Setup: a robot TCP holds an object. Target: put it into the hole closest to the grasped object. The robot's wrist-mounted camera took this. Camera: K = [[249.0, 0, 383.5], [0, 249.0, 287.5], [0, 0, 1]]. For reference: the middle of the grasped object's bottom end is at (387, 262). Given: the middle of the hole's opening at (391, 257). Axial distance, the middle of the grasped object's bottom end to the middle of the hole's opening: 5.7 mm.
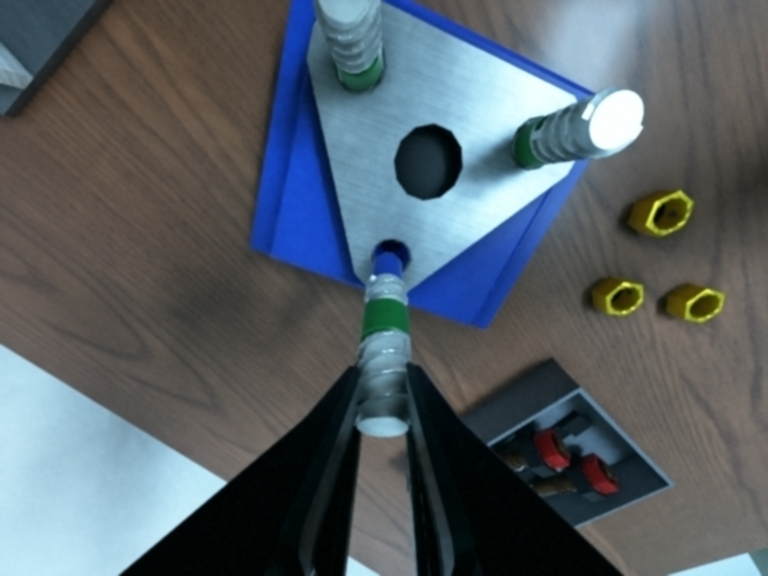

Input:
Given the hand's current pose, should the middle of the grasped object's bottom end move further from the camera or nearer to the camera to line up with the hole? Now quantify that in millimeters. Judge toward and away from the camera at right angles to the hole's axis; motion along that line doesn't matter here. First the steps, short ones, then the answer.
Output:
Leading end at (387, 262), hole at (391, 257)
Gap along the axis ≈ 5.7 mm
Pushed straight in, it lands at (387, 259)
Its miss has a component of 1.5 px further from the camera
Scale that way ≈ 1.67 px/mm
Offset = 1.5 / 1.67 = 0.9 mm
Answer: Nearer, 0.9 mm
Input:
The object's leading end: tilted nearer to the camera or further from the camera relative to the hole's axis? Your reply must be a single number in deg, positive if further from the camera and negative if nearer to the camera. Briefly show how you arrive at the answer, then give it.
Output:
If it were straight, the object would be seen about 16° from end-on
It's seen about 36° from end-on
Its back end leans 36 - 16 = 20° further from the camera, so its leading end points nearer to the camera
Answer: -20
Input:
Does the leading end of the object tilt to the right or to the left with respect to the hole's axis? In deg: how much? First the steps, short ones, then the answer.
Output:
Leading end at (387, 262)
50 mm back along its center line: (385, 333)
If it were straight, that would be at (386, 299)
The difference has a component of 2.3 px to the left
At about 2.55 px/mm, that's 2.3 / 2.55 = 0.9 mm
Its back end leans asin(0.9 / 50) = 1° that way, so its leading end points to the right
Answer: Right, 1 degree
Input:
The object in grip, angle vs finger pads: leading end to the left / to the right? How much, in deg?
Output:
0 degrees
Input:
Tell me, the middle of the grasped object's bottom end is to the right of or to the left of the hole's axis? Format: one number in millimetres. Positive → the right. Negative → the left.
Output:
-2.3
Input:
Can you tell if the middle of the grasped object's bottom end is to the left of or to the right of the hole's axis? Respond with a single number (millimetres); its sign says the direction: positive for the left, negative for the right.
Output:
2.3
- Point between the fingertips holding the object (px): (384, 378)
